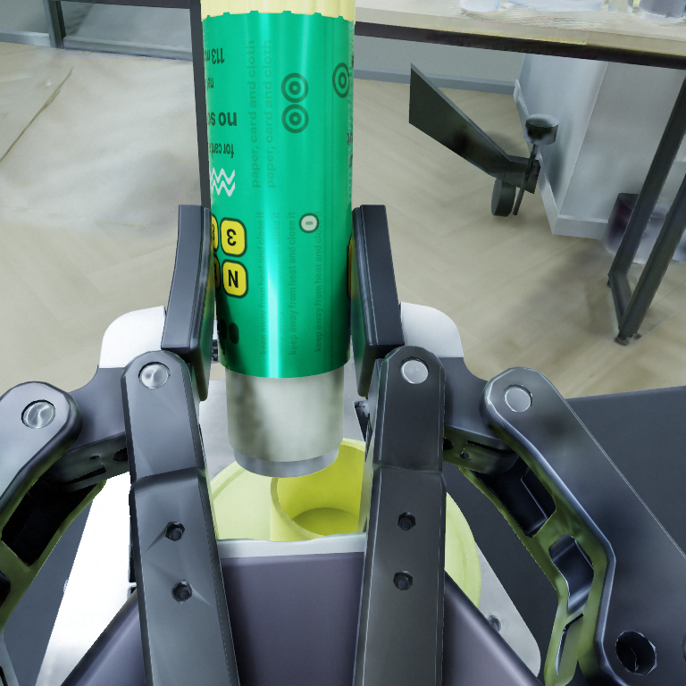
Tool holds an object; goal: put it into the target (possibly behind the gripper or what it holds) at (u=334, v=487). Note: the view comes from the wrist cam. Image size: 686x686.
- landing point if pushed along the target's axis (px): [285, 474]
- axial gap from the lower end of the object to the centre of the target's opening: 0.8 cm
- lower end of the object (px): [286, 454]
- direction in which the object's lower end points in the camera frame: [-0.01, 0.95, 0.30]
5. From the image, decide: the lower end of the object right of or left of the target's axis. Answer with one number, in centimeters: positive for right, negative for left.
-1.2
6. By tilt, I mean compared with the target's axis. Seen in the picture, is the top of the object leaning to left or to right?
left
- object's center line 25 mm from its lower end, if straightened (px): [289, 378]
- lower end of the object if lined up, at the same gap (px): [336, 467]
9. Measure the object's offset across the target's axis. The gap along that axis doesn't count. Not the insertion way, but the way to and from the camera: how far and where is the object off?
3 mm too far from the camera
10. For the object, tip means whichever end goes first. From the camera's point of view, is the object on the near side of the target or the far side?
The far side.
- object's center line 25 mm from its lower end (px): [284, 354]
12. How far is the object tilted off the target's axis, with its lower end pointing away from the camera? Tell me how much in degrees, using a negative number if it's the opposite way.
-23.7
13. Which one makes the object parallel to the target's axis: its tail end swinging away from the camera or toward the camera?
toward
